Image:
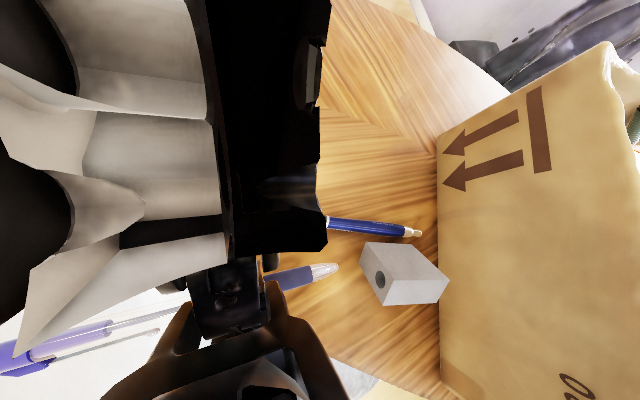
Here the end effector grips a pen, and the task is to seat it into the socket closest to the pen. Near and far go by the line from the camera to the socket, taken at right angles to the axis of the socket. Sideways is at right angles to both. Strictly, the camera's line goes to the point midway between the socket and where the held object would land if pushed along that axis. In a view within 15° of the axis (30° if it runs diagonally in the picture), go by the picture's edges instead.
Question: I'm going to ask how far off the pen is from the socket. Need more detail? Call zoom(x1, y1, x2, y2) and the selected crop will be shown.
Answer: zoom(250, 190, 390, 330)
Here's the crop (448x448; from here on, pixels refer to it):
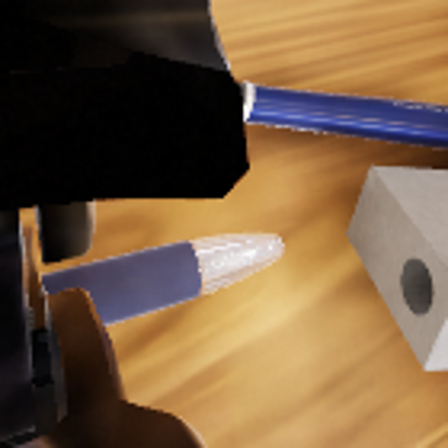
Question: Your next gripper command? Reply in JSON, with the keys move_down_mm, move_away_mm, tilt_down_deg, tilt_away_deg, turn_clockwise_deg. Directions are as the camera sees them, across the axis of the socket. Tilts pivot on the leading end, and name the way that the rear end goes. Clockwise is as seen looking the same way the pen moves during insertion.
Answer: {"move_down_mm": 7.4, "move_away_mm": 3.1, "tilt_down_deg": -14, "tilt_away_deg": 2, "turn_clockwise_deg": 0}
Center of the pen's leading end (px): (278, 245)
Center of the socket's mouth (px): (416, 285)
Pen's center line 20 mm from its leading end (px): (178, 271)
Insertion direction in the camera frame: [0.95, 0.11, 0.28]
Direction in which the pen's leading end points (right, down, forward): [0.92, -0.10, 0.38]
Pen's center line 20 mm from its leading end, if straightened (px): (175, 243)
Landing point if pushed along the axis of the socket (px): (421, 247)
